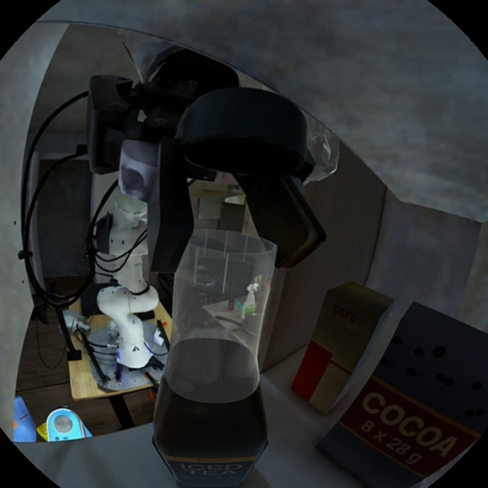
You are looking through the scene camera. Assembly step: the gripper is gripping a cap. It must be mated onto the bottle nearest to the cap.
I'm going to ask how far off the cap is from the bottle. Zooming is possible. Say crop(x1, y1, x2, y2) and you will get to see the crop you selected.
crop(130, 80, 370, 320)
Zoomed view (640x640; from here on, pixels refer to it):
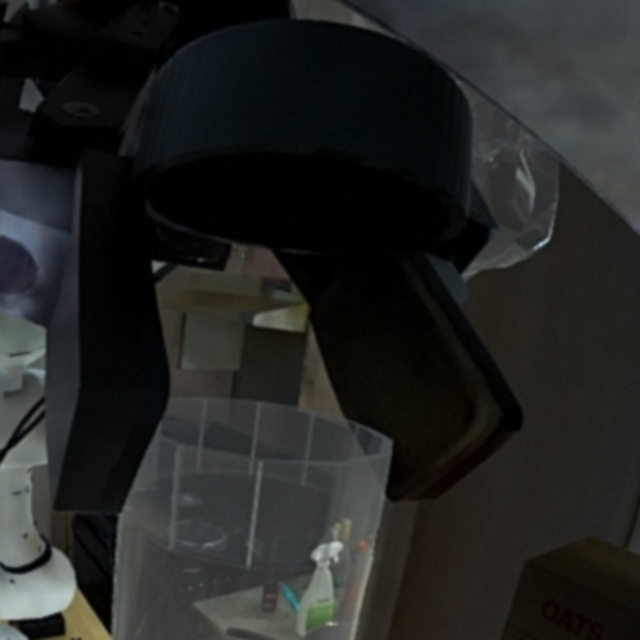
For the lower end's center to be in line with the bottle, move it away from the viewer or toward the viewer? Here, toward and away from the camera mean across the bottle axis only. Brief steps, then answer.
Lower end at (297, 214), bottle at (259, 423)
Gap along the axis ≈ 26.9 mm
Pushed straight on, it lands at (266, 428)
Its miss has a component of 3.5 px toward the viewer
Scale that way ≈ 1.69 px/mm
Offset = 3.5 / 1.69 = 2.1 mm
=> away
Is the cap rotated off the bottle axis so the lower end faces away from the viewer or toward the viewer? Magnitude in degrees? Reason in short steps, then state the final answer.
If it were straight, the cap would be seen about 99° from end-on
It's seen about 107° from end-on
Its rear end leans 107 - 99 = 8° away from the viewer, so its lower end points toward the viewer
=> toward, 8°
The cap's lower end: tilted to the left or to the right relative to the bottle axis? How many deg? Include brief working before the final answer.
Lower end at (297, 214)
10 mm back along its center line: (305, 142)
If it were straight, that would be at (308, 139)
The difference has a component of 3.2 px to the left
At about 8.06 px/mm, that's 3.2 / 8.06 = 0.4 mm
Its rear end leans asin(0.4 / 10) = 2° that way, so its lower end points to the right
=> right, 2°
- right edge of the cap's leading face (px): (459, 237)
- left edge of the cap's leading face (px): (131, 203)
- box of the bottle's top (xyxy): [125, 395, 390, 465]
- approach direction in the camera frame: [-0.14, 0.96, 0.23]
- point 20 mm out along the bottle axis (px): (280, 269)
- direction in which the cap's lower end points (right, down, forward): [-0.10, 0.99, 0.09]
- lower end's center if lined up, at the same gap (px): (288, 216)
